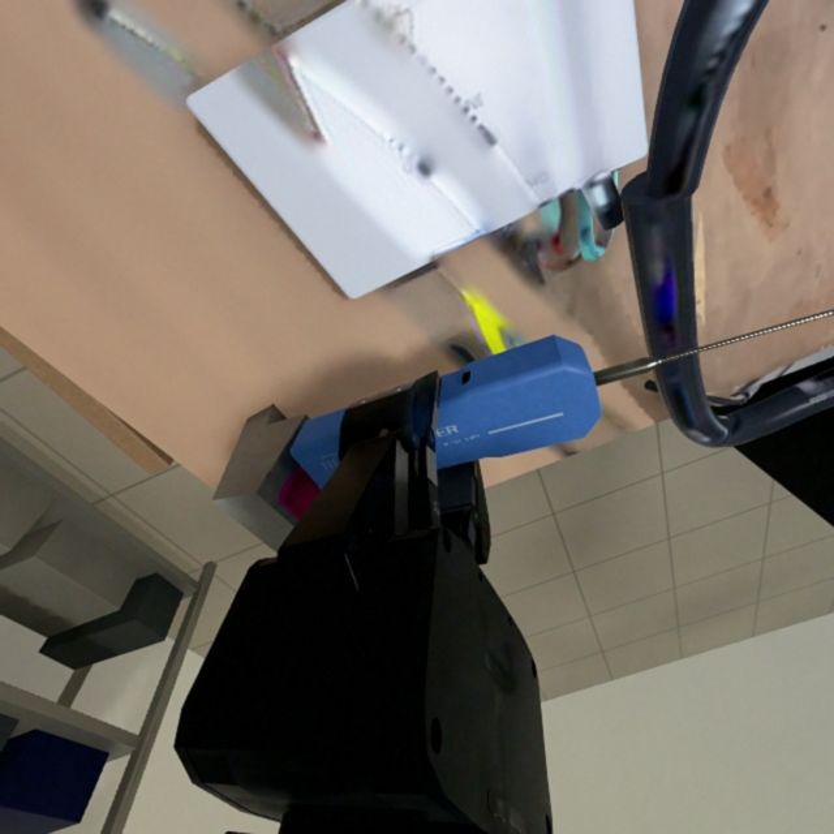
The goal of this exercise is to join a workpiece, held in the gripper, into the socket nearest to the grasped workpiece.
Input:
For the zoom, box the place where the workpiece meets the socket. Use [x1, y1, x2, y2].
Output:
[190, 270, 630, 710]
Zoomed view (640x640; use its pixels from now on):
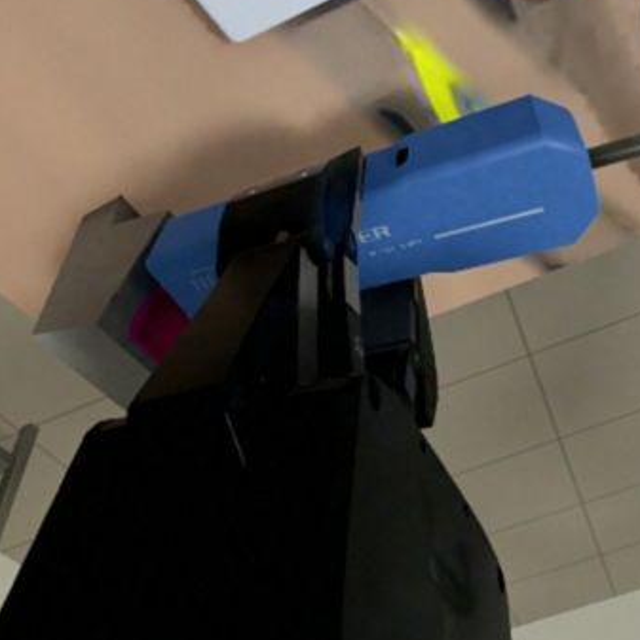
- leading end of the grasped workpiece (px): (180, 274)
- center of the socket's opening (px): (184, 333)
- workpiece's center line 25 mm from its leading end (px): (239, 257)
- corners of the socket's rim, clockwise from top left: (169, 271), (227, 333), (200, 395), (132, 334)
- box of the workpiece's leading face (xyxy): [141, 220, 214, 328]
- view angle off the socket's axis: 45°
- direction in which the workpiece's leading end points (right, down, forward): [-0.90, 0.26, 0.36]
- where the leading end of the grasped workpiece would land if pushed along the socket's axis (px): (171, 276)
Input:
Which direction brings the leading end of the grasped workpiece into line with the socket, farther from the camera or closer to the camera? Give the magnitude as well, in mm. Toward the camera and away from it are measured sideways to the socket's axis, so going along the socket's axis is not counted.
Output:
2.7 mm farther
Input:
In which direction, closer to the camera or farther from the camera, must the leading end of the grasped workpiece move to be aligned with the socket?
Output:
farther
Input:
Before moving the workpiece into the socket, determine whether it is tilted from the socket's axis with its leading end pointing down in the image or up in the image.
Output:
down
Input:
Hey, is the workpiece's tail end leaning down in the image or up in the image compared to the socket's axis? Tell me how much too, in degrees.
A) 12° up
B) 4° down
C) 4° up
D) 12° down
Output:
C
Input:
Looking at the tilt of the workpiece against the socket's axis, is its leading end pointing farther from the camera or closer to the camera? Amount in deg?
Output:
8° closer
